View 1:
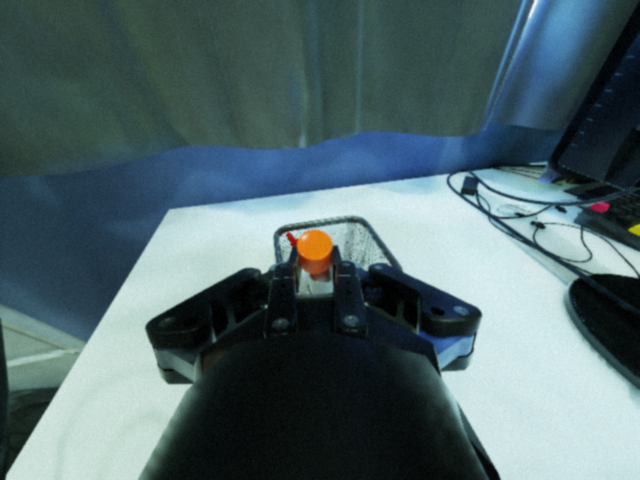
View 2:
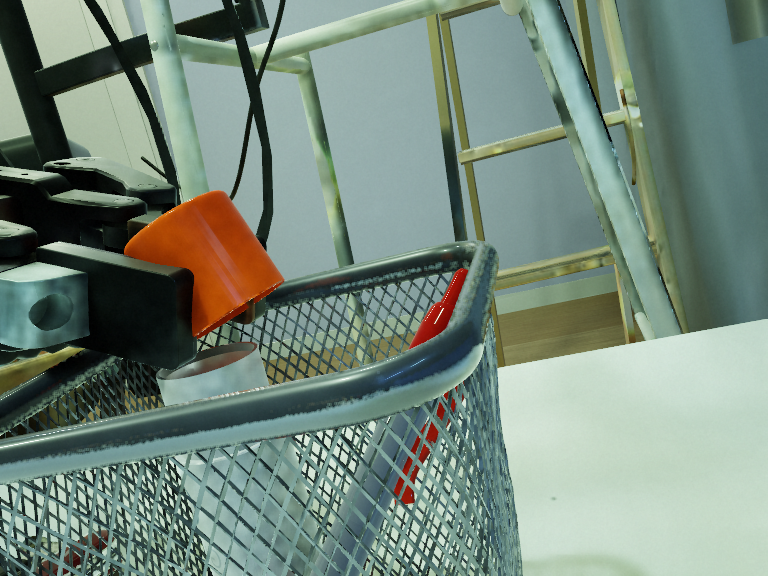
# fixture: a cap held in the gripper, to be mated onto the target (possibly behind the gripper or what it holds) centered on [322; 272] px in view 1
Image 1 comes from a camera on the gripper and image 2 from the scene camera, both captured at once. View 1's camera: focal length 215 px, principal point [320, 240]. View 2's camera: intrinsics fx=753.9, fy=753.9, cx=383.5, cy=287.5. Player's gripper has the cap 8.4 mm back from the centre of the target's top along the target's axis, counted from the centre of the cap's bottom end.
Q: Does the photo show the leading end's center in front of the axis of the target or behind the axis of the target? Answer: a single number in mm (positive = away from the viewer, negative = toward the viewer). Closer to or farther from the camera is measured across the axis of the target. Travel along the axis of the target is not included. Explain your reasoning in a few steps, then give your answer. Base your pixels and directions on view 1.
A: View 1: leading end at [315, 259], target at [322, 272]
View 2: leading end at [235, 312], target at [207, 359]
Let g be the gap along the axis, d the offset away from view 1's camera, and s the offset to the right in view 1
s ≈ -5.9 mm
In view 1 it looks 10.8 mm out along the axis: 0.69 g + 0.72 d + 0.02 s = 10.8
In view 2 it looks 8.2 mm out along the axis: 0.98 g - 0.14 d - 0.16 s = 8.2
Solving: g = 8.4 mm, d = 7.1 mm
Answer: 7.1

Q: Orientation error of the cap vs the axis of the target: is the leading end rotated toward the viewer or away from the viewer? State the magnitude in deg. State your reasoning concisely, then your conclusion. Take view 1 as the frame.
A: If it were straight, the cap would be seen about 47° from end-on
It's seen about 26° from end-on
Its top leans 47 - 26 = 21° toward the viewer, so its leading end points away from the viewer
Answer: away, 21°

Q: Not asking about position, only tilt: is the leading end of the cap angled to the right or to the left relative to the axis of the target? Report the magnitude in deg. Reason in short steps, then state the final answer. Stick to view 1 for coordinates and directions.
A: Leading end at [315, 259]
20 mm back along its center line: [314, 247]
If it were straight, that would be at [314, 240]
The difference has a component of 0.1 px to the right
At about 1.3 px/mm, that's 0.1 / 1.3 = 0.1 mm
Its top leans asin(0.1 / 20) = 0° that way
Answer: 0°

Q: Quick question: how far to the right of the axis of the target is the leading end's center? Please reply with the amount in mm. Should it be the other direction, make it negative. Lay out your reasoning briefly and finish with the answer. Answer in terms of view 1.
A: Leading end at [315, 259], target at [322, 272]
Gap along the axis ≈ 8.4 mm
Pushed straight on, it lands at [315, 266]
Its miss has a component of 6.9 px to the left
Scale that way ≈ 1.17 px/mm
Offset = 6.9 / 1.17 = 5.9 mm
Answer: -5.9
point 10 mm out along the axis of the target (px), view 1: [322, 263]
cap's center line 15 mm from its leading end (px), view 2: [199, 258]
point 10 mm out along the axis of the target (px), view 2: [194, 318]
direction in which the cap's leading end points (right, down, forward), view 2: [0.55, 0.83, 0.02]
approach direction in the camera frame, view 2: [0.25, 0.95, 0.19]
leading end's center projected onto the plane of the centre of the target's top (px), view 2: [245, 347]

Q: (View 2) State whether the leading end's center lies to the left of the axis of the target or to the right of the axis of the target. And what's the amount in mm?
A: right, 9.1 mm

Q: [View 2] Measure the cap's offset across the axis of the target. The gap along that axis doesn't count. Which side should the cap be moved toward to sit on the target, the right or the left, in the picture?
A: left
